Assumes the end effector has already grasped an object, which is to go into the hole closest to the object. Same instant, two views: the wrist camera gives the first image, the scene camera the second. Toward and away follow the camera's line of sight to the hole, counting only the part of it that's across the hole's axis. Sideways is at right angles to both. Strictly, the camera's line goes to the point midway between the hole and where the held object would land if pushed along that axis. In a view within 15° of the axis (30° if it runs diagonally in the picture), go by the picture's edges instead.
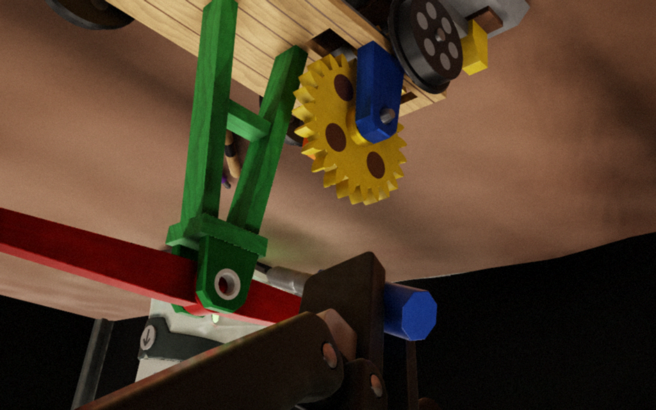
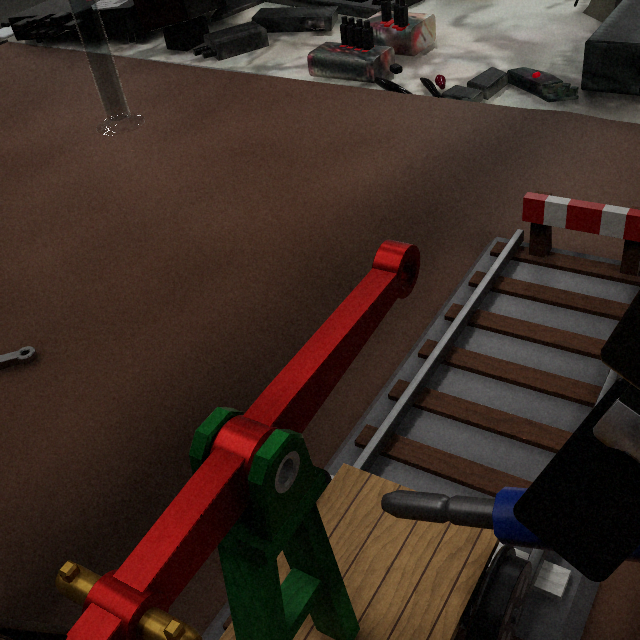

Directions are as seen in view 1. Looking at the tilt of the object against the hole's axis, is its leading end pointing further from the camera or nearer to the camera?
Further
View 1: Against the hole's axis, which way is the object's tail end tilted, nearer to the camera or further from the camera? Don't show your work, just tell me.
Nearer
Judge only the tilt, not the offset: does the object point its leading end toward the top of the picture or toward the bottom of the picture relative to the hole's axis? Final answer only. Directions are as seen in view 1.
Up
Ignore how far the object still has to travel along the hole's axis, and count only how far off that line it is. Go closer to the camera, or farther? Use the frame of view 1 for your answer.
Farther.
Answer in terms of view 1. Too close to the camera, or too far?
Too close.
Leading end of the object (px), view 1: (271, 274)
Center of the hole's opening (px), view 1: (227, 284)
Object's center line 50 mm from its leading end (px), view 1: (364, 300)
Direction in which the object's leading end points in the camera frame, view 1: [-0.59, -0.04, 0.81]
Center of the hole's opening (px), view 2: (287, 472)
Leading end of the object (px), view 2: (385, 502)
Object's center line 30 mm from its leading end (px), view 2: (496, 514)
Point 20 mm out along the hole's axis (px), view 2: (350, 498)
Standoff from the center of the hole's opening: 29.3 mm
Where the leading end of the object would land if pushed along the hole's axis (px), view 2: (290, 464)
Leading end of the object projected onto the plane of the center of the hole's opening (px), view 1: (222, 285)
